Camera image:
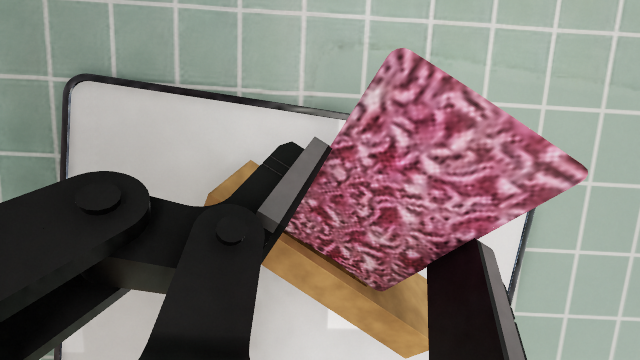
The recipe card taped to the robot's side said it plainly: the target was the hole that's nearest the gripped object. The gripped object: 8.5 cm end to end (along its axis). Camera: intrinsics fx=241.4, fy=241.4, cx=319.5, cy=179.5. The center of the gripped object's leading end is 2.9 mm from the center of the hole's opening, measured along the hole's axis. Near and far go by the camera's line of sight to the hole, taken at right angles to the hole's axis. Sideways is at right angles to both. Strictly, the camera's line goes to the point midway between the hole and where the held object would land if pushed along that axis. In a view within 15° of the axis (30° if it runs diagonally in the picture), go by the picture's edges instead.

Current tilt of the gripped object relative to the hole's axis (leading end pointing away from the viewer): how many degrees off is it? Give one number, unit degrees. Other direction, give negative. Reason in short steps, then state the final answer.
If it were straight, the gripped object would be seen about 44° from end-on
It's seen about 37° from end-on
Its back end leans 44 - 37 = 7° toward the viewer, so its leading end points away from the viewer
Final answer: 7
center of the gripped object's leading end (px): (330,259)
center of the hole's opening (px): (317,250)
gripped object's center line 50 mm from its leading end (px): (399,196)
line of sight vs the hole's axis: 43°
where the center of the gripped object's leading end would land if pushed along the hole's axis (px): (326,262)
